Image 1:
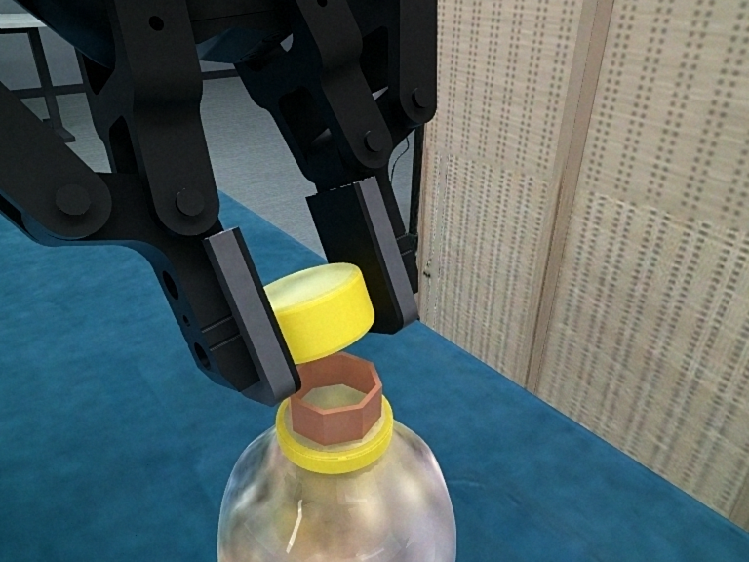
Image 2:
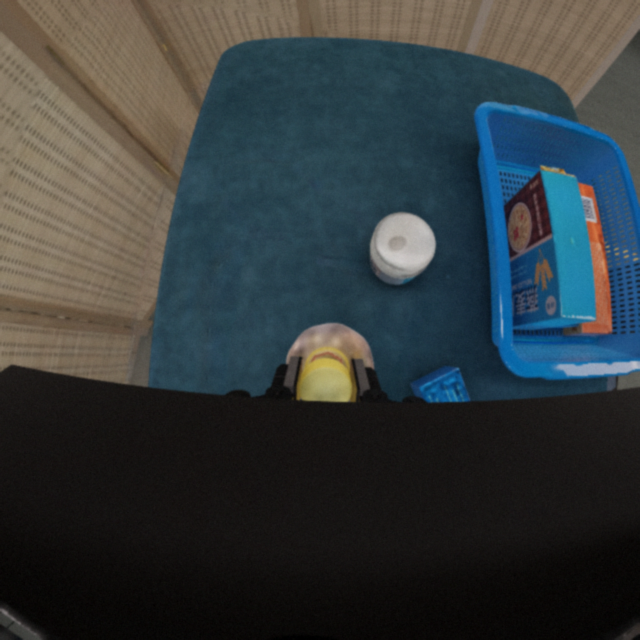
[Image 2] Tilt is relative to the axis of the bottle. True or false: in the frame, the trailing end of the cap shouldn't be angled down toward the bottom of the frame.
True

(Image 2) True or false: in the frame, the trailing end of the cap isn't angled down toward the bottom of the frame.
False

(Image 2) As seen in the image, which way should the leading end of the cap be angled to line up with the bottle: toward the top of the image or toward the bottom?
bottom

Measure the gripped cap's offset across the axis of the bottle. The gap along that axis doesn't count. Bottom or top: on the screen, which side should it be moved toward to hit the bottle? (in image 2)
top

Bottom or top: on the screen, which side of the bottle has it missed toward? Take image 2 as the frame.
bottom

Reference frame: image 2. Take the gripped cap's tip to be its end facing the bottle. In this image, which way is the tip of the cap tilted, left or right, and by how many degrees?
Left, 5 degrees

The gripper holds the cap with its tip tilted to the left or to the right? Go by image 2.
The tip is tilted to the left.

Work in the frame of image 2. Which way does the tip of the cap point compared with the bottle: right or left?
Left
